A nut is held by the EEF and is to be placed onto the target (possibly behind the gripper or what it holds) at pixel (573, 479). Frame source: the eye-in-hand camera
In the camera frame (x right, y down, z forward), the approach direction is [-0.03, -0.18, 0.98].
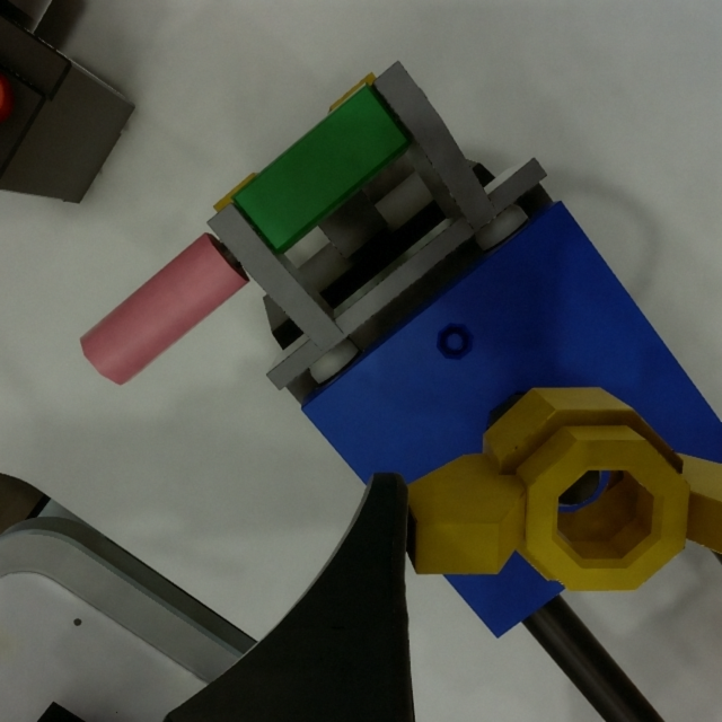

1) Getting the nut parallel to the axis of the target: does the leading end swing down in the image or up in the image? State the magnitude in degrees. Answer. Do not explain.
down, 0.6°
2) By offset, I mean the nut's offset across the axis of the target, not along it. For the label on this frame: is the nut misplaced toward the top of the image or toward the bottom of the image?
Top
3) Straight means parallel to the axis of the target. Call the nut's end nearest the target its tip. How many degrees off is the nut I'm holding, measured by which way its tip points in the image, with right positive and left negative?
2.0°
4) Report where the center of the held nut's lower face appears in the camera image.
(561, 464)
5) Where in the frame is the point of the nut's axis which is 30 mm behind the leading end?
(614, 525)
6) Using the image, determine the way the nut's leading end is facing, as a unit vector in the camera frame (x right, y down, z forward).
[0.01, -0.19, 0.98]
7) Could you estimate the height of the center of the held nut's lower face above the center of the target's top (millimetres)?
4 mm
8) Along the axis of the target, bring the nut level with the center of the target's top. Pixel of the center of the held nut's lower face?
(555, 458)
